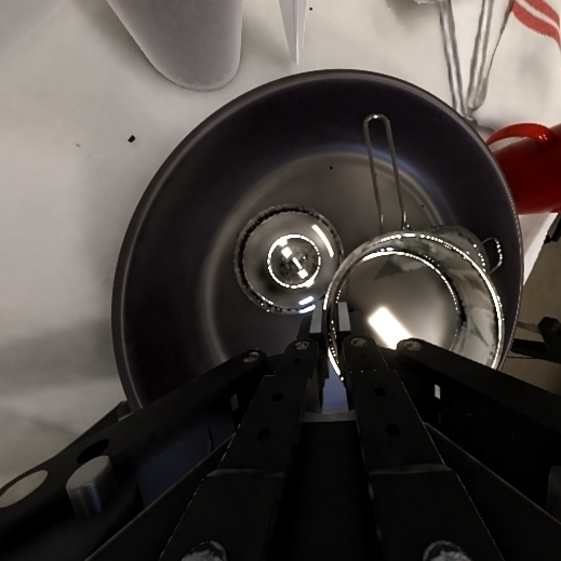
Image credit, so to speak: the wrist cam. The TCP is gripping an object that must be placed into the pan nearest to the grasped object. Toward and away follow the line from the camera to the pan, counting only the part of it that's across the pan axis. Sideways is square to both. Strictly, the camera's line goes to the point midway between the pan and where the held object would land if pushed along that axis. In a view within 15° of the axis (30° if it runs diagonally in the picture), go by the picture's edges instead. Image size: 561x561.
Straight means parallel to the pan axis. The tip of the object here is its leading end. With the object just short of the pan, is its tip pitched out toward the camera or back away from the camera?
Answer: Back away from the camera

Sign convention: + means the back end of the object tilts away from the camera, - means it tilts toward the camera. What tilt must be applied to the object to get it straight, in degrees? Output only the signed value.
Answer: +19

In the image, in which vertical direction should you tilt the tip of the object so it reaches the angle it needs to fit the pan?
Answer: Up

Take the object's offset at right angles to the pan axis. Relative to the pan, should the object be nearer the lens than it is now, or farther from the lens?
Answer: Farther

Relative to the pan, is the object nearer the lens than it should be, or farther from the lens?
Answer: Nearer

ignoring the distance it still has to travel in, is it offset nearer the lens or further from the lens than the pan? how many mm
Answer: nearer the lens, 3 mm
